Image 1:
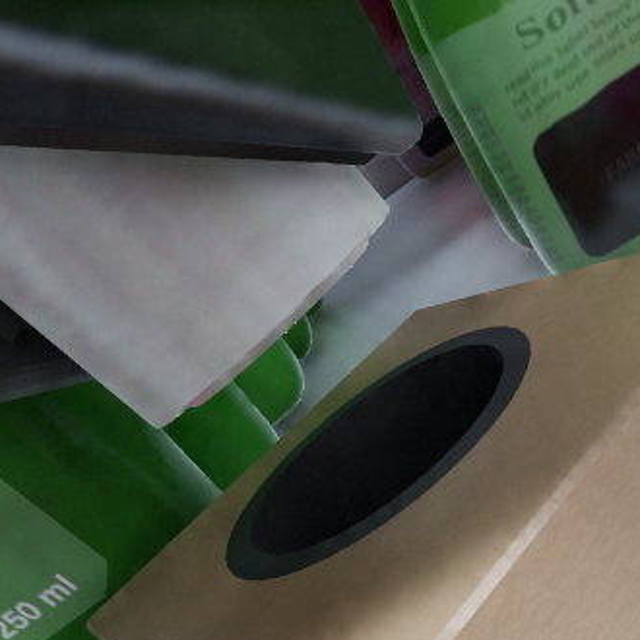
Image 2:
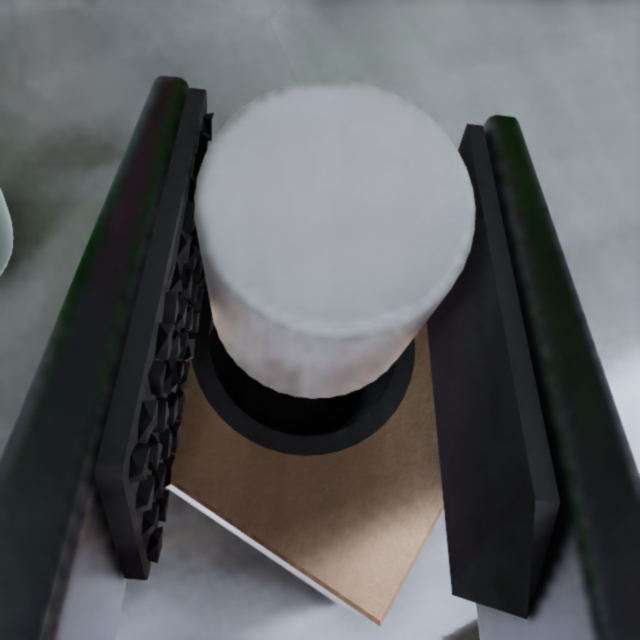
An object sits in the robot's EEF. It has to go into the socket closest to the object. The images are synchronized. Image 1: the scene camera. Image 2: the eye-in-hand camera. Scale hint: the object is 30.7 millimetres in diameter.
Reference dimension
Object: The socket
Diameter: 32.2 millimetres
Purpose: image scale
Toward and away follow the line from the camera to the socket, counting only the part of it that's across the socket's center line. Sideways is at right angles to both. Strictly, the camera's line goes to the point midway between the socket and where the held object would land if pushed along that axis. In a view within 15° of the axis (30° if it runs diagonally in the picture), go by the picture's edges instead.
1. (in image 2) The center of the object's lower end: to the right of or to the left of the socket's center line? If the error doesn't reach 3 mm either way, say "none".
none
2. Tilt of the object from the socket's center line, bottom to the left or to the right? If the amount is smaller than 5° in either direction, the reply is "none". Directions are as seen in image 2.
Right
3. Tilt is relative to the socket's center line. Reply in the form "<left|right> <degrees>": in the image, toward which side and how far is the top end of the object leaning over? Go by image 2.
left 7
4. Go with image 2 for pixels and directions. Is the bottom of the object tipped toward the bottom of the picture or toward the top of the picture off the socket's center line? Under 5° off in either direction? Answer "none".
none
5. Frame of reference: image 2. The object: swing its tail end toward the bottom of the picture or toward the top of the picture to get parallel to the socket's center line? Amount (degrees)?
0°
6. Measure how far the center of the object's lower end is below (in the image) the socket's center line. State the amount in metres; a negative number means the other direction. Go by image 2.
-0.003
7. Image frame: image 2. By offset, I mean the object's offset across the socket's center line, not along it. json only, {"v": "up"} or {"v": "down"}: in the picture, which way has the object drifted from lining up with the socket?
{"v": "up"}
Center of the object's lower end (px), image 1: [282, 324]
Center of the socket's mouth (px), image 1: [374, 440]
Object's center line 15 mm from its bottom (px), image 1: [145, 189]
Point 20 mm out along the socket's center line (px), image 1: [229, 272]
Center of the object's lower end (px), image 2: [313, 299]
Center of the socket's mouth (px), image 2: [305, 339]
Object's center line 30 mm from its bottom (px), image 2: [334, 213]
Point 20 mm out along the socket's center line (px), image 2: [331, 304]
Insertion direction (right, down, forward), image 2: [-0.20, 0.27, 0.94]
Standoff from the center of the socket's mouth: 0.014 m
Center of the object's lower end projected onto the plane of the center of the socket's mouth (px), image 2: [298, 323]
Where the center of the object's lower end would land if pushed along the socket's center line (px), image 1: [373, 430]
